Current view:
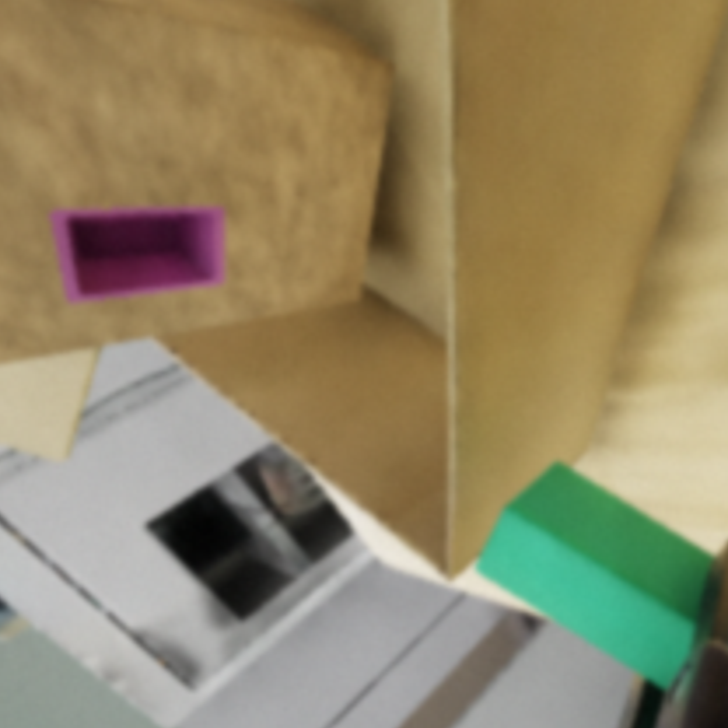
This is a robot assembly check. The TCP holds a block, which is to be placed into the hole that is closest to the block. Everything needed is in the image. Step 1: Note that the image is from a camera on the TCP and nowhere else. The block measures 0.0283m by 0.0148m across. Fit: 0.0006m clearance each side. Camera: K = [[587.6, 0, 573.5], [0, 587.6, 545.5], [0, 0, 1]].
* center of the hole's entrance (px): (150, 252)
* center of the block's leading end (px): (517, 510)
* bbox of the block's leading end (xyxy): [470, 457, 557, 571]
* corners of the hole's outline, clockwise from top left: (65, 216), (214, 212), (215, 280), (79, 296)
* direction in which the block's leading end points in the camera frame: [-0.85, -0.53, 0.03]
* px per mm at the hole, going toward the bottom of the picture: 4.7
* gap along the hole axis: 99.4 mm
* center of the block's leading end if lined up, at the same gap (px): (503, 527)
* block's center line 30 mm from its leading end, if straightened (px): (644, 608)
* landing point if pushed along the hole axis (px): (163, 238)
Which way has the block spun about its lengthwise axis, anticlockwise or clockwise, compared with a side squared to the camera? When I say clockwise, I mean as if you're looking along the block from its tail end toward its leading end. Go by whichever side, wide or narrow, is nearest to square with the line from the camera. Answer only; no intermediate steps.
anticlockwise
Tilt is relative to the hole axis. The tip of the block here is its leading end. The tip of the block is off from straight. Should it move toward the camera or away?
away
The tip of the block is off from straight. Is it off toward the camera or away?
toward
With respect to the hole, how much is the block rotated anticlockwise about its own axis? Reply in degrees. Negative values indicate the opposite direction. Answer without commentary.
-11
